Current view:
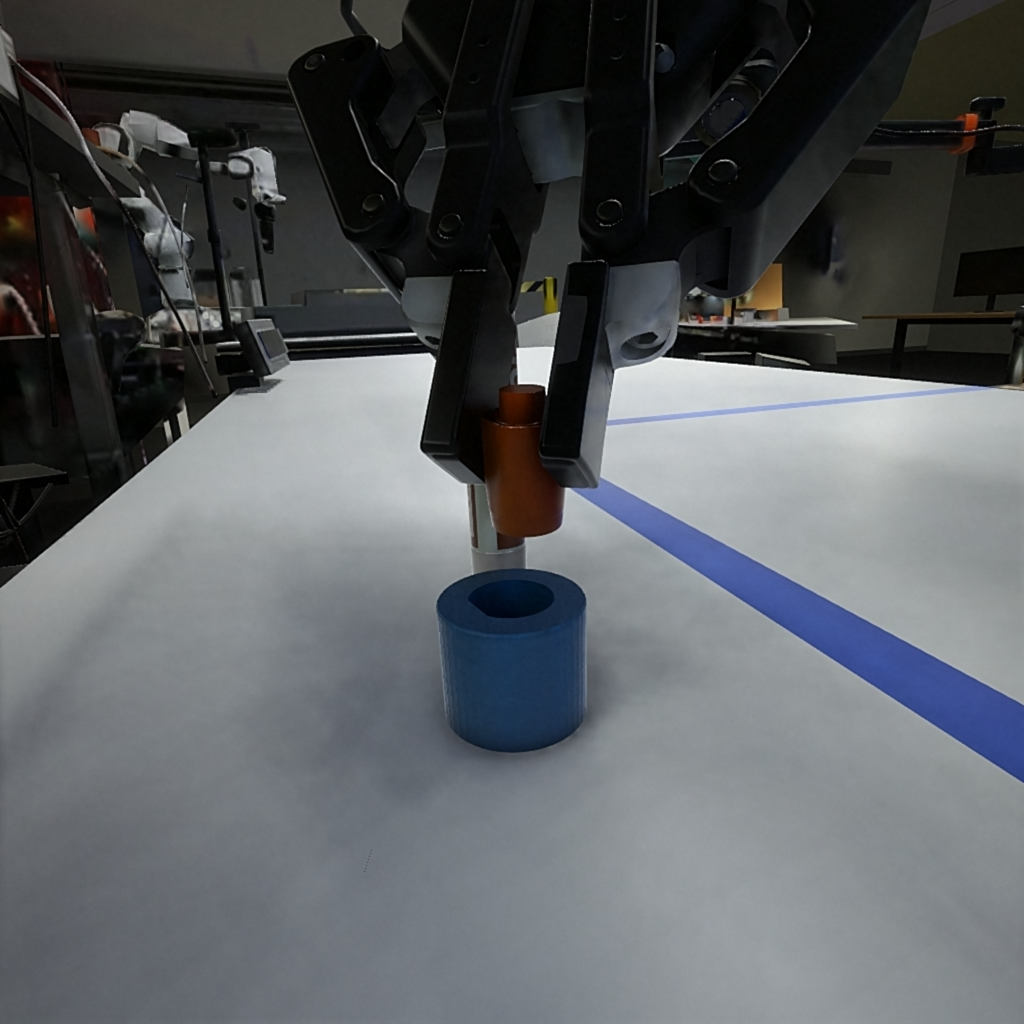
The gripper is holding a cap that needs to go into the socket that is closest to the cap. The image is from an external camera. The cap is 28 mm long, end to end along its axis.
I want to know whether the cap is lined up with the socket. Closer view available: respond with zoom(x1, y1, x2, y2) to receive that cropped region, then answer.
zoom(320, 320, 690, 690)
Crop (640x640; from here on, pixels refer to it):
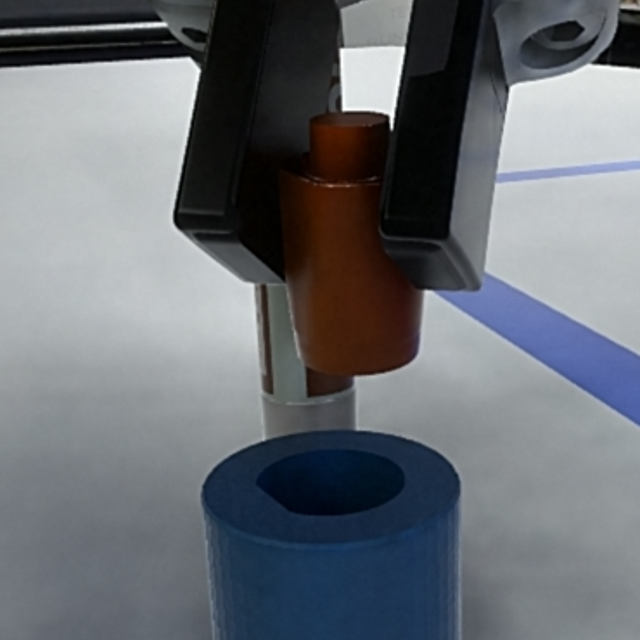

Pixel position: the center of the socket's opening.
(330, 480)

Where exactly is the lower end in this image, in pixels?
(358, 351)

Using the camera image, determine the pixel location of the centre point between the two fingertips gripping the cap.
(333, 261)

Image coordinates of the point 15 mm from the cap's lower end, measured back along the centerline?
(354, 232)

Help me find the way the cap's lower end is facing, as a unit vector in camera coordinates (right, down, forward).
[0.04, 0.92, 0.39]

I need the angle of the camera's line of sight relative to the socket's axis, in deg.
64

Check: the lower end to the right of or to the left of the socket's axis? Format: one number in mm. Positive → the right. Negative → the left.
4

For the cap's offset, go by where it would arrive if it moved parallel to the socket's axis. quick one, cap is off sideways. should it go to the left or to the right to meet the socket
to the left

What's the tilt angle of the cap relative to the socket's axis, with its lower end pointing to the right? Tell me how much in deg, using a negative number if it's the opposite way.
0

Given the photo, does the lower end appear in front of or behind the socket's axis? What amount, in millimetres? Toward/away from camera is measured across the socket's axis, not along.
0 mm

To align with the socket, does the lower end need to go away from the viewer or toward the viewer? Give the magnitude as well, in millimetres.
0 mm

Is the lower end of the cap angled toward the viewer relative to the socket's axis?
No

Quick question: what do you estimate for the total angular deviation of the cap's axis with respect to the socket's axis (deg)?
5
